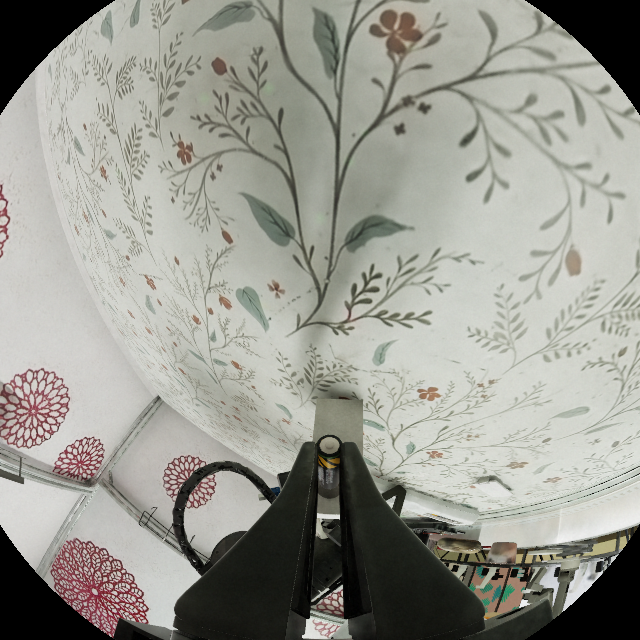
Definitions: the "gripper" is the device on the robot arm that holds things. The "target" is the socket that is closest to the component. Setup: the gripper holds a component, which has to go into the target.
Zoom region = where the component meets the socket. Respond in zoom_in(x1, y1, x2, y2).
zoom_in(290, 430, 390, 530)
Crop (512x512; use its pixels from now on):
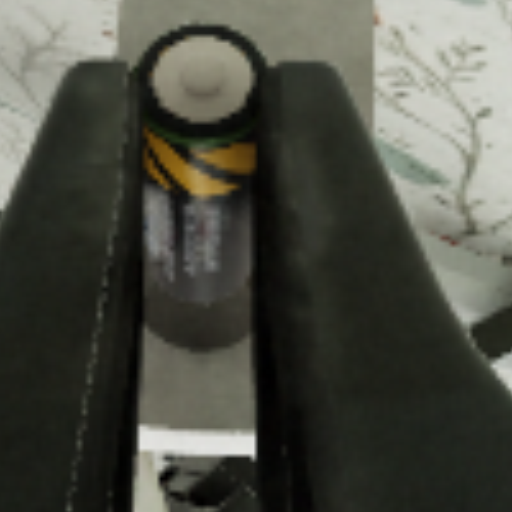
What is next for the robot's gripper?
Tilt the component's back end 7.2° down in the image, pivoting on its leading end. Then push it straight in.
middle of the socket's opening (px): [202, 286]
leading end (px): [200, 259]
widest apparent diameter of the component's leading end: 103 px
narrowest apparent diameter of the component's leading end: 91 px
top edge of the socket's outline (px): [201, 221]
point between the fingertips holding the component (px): [201, 127]
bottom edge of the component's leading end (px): [201, 305]
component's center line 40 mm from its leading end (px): [202, 96]
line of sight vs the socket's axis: 10.2°
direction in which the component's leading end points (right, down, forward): [0.03, 0.81, 0.59]
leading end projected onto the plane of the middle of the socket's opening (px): [199, 285]
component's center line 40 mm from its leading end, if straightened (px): [207, 157]
